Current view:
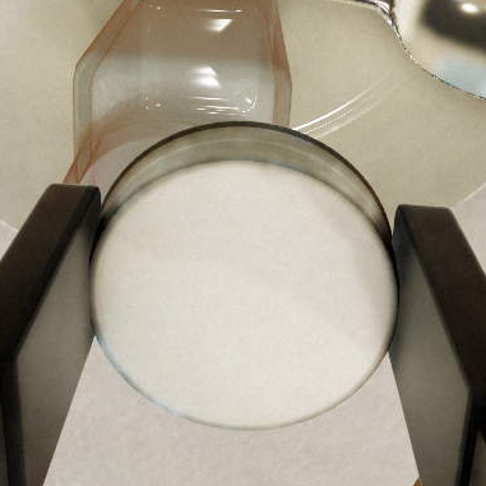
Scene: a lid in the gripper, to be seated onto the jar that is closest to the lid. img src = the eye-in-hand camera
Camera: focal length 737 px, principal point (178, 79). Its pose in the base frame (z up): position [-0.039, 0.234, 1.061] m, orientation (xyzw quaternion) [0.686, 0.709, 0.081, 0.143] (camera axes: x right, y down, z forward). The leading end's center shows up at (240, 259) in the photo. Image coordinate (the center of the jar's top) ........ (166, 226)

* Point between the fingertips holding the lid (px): (240, 247)
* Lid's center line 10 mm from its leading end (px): (239, 298)
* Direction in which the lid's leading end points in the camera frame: [0.09, -0.29, 0.95]
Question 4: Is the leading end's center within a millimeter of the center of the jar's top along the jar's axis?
No
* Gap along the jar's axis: 12.9 mm
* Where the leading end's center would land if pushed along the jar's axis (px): (241, 216)
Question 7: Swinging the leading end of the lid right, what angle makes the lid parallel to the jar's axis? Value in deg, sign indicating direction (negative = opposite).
-0.3
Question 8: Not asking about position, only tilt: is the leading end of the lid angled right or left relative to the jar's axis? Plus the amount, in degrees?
0.3 deg right
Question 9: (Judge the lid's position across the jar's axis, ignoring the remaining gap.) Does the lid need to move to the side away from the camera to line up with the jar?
Yes
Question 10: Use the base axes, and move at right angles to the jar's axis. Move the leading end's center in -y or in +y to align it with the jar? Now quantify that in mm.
12.3 mm -y
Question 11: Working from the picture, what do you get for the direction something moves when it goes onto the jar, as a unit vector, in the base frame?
[0.00, 0.00, -1.00]
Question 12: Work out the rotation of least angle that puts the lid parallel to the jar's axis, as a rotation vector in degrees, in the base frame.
[0, 1, 0]
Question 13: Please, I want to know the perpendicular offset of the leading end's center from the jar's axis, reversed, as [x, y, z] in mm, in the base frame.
[2.8, -12.3, 0.0]
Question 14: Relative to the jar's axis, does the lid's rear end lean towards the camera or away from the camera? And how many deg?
1.4 deg towards
